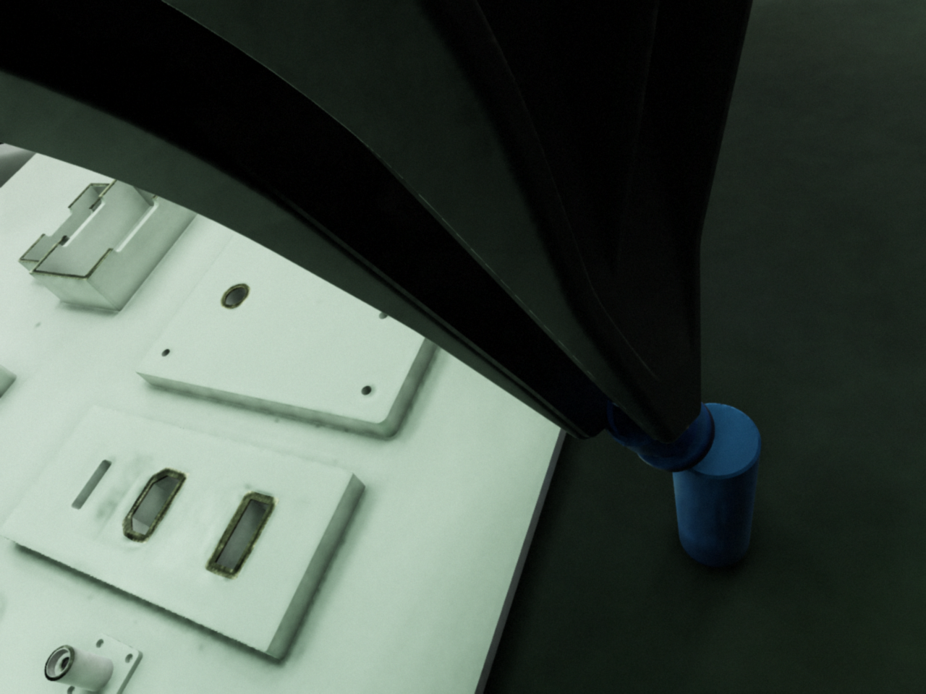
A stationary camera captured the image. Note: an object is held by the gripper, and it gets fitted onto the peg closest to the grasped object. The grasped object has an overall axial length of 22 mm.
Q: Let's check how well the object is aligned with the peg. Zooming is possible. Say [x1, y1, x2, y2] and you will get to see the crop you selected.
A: [500, 300, 820, 620]
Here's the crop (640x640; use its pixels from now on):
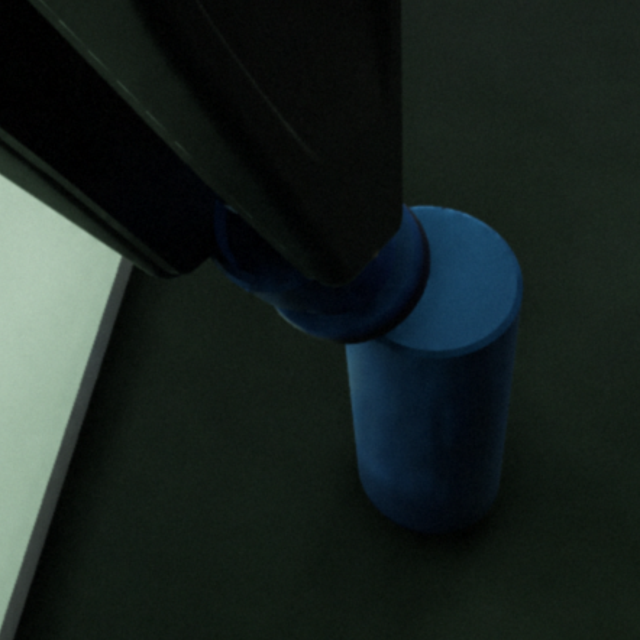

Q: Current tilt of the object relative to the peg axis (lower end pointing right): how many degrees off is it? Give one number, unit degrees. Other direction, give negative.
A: 21

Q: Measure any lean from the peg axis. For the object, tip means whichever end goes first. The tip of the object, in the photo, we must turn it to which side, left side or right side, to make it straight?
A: left

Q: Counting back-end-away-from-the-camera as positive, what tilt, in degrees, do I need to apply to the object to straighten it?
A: 11 degrees

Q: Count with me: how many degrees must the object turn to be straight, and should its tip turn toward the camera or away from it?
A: 11 degrees, toward the camera.

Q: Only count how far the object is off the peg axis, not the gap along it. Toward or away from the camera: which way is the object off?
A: Toward the camera

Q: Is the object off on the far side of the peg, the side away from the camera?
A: No

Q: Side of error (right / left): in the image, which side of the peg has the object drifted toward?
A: Left

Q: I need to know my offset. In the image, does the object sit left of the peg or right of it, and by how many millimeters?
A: Left of it, 6.5 mm
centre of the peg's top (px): (428, 276)
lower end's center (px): (351, 266)
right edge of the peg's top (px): (523, 277)
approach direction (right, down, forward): [0.29, 0.59, 0.75]
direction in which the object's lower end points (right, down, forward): [0.64, 0.38, 0.67]
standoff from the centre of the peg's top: 7.6 mm
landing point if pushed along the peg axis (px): (355, 305)
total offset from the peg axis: 7.3 mm
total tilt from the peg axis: 24°
